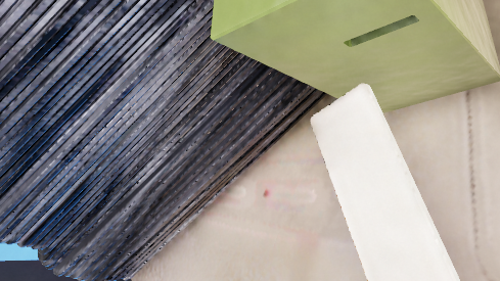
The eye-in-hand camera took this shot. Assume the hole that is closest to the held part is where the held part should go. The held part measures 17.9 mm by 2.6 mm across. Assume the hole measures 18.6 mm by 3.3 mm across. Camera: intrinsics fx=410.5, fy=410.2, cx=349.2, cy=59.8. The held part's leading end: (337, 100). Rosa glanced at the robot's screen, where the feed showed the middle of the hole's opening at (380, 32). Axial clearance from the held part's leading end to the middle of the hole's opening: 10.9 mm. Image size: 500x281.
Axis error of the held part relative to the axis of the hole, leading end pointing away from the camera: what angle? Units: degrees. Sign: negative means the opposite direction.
2

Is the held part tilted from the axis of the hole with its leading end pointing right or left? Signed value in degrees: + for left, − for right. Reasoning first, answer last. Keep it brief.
Leading end at (337, 100)
30 mm back along its center line: (387, 222)
If it were straight, that would be at (345, 233)
The difference has a component of 43.0 px right
At about 4.74 px/mm, that's 43.0 / 4.74 = 9.1 mm
Its rear end leans asin(9.1 / 30) = 18° that way, so its leading end points left
Answer: 18

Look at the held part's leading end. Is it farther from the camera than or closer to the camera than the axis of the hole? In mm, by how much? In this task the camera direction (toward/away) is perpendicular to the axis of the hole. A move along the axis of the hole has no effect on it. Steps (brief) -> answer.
Leading end at (337, 100), hole at (380, 32)
Gap along the axis ≈ 10.9 mm
Pushed straight in, it lands at (335, 60)
Its miss has a component of 24.9 px farther from the camera
Scale that way ≈ 1.96 px/mm
Offset = 24.9 / 1.96 = 12.7 mm
Answer: Farther, 12.7 mm

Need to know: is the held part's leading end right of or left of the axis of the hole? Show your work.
Leading end at (337, 100), hole at (380, 32)
Gap along the axis ≈ 10.9 mm
Pushed straight in, it lands at (335, 60)
Its miss has a component of 46.5 px left
Scale that way ≈ 4.12 px/mm
Offset = 46.5 / 4.12 = 11.3 mm
Answer: Left

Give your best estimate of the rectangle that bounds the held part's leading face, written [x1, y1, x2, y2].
[307, 80, 369, 119]

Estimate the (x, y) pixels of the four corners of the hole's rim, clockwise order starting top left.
(342, 42), (413, 14), (420, 20), (350, 47)

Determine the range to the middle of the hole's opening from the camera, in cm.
9.4 cm

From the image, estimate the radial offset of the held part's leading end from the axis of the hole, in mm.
17.0 mm
